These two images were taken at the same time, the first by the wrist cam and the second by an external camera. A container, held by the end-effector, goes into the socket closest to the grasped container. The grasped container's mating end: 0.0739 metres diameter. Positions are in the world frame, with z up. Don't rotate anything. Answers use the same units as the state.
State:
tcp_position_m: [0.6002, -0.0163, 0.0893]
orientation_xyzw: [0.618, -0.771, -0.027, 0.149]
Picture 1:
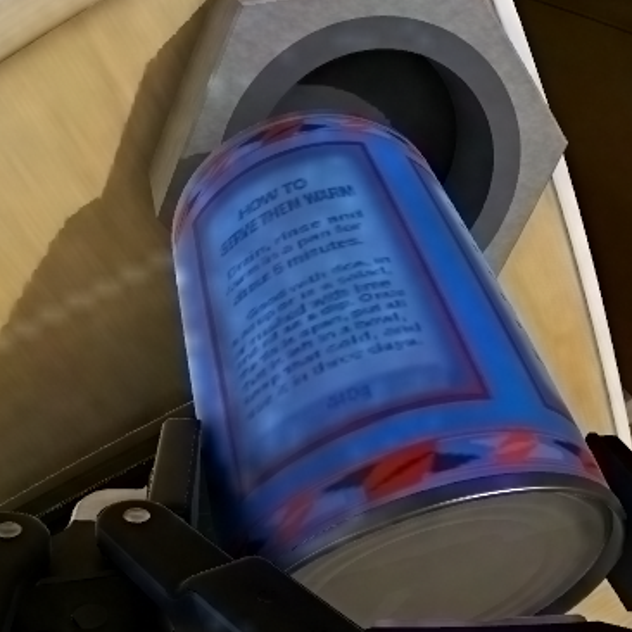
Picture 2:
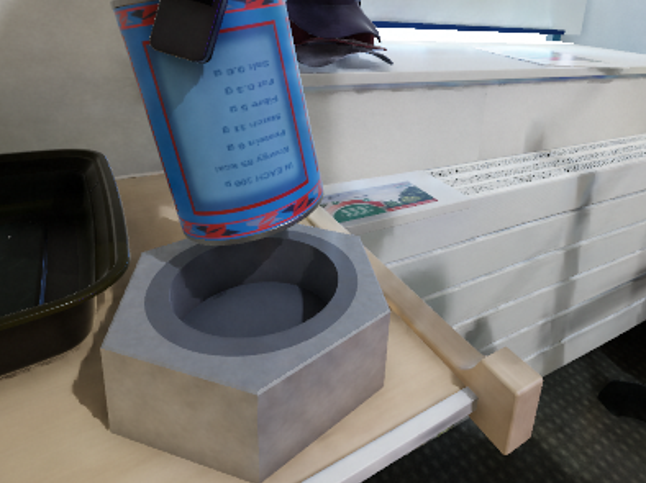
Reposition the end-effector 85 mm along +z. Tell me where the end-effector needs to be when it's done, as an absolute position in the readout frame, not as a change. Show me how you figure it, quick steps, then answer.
Now at [0.6002, -0.0163, 0.0893]
Move by [0.0000, 0.0000, 0.0850]
x: 0.6002 + 0.0000 = 0.6002
y: -0.0163 + 0.0000 = -0.0163
z: 0.0893 + 0.0850 = 0.1743
Final answer: [0.6002, -0.0163, 0.1743]
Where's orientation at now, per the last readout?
[0.618, -0.771, -0.027, 0.149]
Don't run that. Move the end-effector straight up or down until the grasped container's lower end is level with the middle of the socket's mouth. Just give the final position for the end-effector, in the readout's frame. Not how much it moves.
[0.6002, -0.0163, 0.0645]
